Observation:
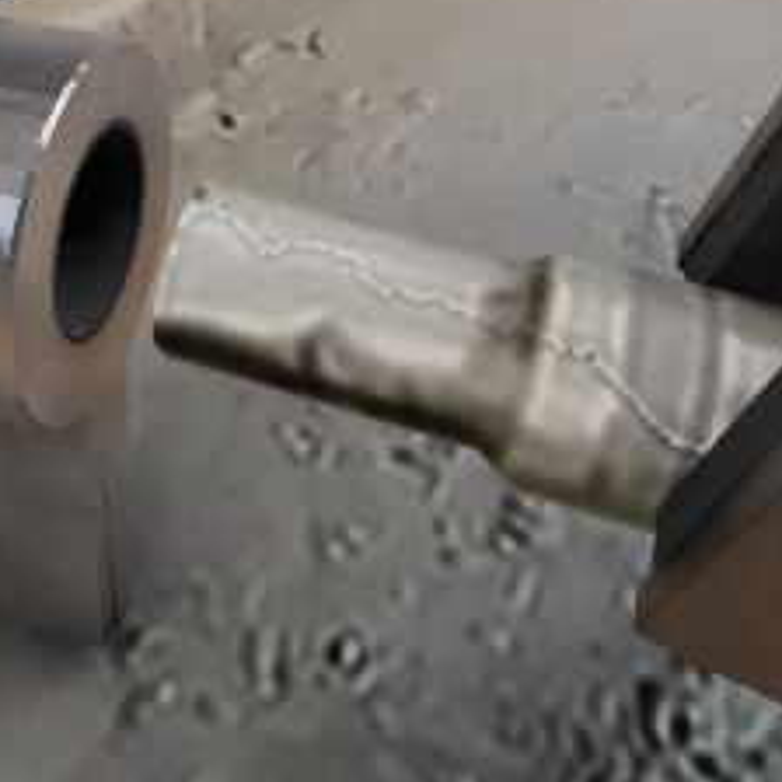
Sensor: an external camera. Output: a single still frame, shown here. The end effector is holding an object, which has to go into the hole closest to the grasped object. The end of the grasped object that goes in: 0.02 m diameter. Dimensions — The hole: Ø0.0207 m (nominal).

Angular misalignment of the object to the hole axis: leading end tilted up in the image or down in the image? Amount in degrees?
Up, 5 deg
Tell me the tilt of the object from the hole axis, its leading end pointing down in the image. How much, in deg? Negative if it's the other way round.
-5
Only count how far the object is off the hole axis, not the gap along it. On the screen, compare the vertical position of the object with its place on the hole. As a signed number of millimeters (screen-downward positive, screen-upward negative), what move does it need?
-1.8 mm
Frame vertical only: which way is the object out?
Toward the bottom
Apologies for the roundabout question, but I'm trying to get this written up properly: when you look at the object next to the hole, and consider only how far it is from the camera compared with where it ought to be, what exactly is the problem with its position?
It's too far from the camera
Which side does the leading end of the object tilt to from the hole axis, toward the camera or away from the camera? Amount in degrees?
Toward, 5 deg
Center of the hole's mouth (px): (102,229)
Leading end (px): (185,263)
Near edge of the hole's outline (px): (62,221)
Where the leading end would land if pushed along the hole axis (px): (103,248)
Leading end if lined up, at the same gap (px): (184,244)
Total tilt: 7 deg
